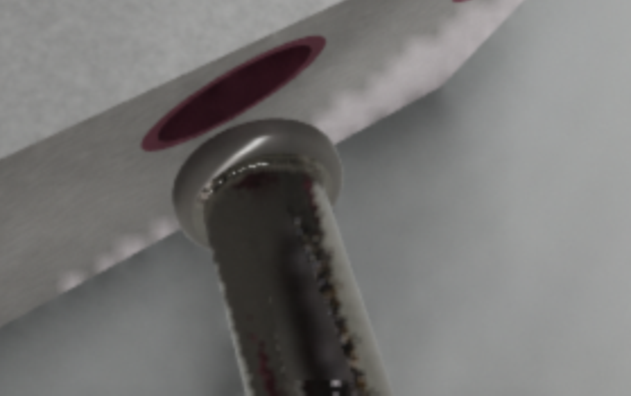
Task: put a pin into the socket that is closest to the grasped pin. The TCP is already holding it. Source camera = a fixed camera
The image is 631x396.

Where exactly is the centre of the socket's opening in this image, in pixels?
[236, 93]

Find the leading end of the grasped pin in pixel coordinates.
[256, 175]

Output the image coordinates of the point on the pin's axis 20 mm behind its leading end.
[301, 331]

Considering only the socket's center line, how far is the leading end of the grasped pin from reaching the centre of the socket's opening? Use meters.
0.008 m

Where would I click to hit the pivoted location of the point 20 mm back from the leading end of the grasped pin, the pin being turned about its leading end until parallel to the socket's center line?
[361, 344]

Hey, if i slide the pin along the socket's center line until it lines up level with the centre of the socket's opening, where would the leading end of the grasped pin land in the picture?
[215, 110]

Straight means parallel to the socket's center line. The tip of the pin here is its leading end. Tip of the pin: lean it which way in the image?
Left

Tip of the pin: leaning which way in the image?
Right

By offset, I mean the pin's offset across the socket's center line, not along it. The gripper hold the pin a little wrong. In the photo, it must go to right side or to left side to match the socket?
Right side

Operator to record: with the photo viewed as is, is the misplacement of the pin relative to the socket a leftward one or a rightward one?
Leftward

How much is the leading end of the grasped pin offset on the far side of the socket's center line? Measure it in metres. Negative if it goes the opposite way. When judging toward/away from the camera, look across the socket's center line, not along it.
0.002

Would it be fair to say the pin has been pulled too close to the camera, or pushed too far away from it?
pushed

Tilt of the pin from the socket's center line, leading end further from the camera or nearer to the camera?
Further

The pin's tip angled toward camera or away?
away
